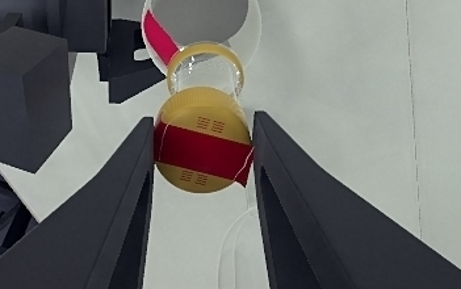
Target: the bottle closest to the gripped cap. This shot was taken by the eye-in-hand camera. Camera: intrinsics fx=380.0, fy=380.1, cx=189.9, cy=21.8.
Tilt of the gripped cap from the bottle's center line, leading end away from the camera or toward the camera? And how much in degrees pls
away, 15°
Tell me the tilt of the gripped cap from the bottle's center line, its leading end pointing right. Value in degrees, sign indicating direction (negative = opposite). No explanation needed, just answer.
-1
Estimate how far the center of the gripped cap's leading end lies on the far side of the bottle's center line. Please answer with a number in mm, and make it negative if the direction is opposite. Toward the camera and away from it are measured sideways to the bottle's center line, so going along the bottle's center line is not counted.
-4.9
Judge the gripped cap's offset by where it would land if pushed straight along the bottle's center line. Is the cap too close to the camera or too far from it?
Too close
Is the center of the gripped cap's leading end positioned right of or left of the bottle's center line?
left
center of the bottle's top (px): [207, 101]
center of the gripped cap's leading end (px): [200, 129]
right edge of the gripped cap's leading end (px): [247, 127]
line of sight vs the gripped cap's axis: 28°
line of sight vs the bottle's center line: 40°
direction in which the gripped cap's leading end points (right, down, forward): [0.00, -0.21, 0.98]
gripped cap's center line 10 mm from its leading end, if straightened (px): [201, 154]
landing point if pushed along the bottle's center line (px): [199, 91]
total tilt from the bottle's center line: 15°
